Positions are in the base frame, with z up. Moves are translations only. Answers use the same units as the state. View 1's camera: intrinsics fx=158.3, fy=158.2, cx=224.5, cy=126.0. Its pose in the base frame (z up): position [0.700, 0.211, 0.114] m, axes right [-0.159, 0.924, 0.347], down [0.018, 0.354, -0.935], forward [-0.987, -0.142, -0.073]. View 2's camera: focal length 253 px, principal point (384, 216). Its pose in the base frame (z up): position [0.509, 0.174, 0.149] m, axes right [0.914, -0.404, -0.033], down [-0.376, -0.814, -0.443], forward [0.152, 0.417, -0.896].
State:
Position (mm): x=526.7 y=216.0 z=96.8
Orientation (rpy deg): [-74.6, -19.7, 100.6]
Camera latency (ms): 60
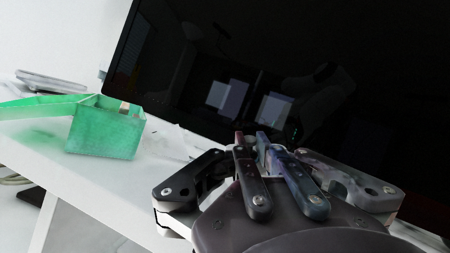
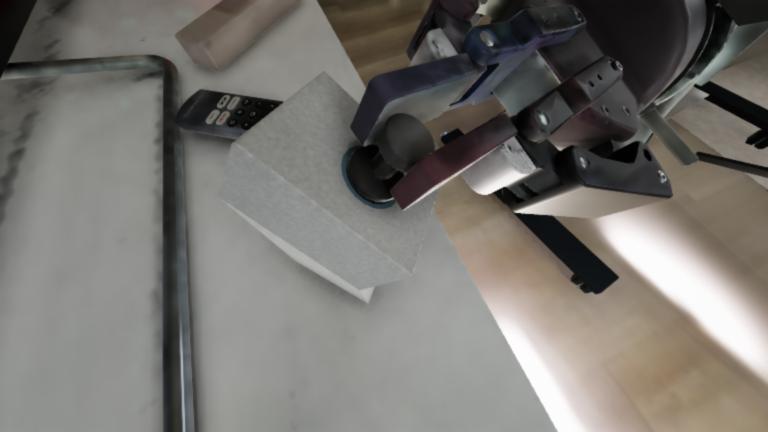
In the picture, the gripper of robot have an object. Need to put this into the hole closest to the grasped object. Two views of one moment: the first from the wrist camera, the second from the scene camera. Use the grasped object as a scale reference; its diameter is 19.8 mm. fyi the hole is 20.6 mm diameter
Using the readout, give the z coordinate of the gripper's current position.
96.8

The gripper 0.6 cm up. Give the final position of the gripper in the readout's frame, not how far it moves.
x=526.7 y=216.0 z=102.8
